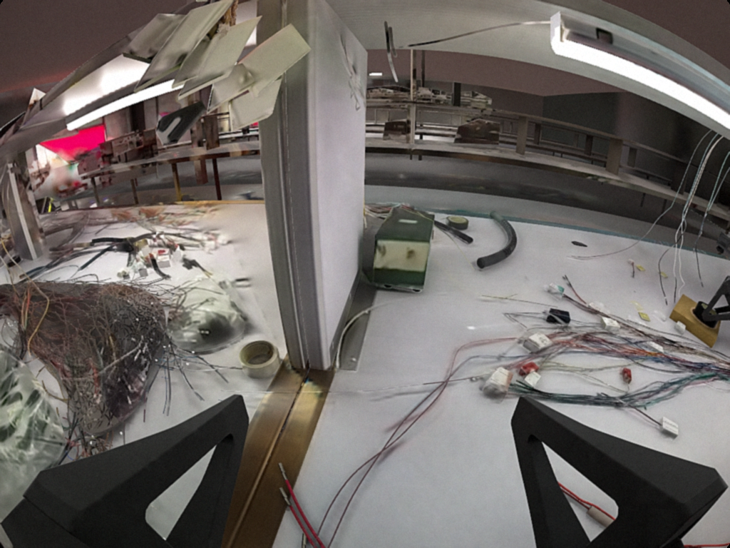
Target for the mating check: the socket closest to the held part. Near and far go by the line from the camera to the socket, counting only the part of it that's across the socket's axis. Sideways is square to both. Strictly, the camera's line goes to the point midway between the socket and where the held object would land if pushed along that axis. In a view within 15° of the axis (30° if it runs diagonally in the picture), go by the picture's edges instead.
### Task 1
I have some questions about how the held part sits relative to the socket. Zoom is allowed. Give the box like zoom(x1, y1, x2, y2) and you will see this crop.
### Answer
zoom(630, 260, 730, 360)
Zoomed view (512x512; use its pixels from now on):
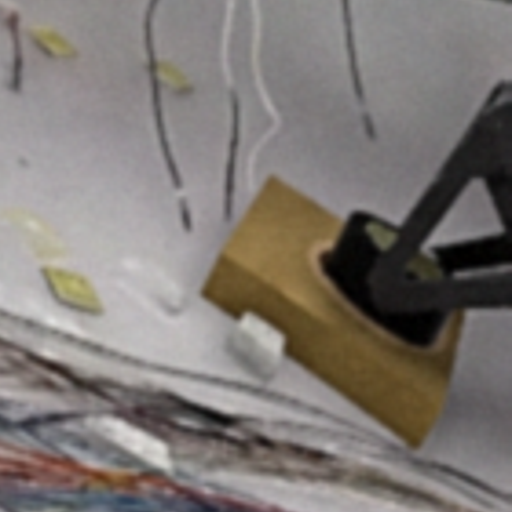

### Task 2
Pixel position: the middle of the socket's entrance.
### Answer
(378, 294)

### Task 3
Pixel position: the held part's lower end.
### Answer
(380, 302)

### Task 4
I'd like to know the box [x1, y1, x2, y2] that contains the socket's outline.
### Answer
[319, 248, 436, 343]

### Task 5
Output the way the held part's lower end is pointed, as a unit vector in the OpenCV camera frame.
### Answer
[-0.08, 0.87, 0.48]

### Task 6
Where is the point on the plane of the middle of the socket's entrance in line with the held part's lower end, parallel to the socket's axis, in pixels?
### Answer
(377, 308)

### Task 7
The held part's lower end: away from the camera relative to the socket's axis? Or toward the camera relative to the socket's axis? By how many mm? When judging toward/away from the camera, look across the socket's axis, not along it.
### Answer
Can't tell exactly from this view: probably between 21.0 mm toward and 3.0 mm toward. I'd look again from closer, or from another side.

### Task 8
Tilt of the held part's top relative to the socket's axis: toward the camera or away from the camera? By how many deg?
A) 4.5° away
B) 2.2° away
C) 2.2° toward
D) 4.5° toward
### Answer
A

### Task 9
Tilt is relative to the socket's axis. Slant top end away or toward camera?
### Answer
toward
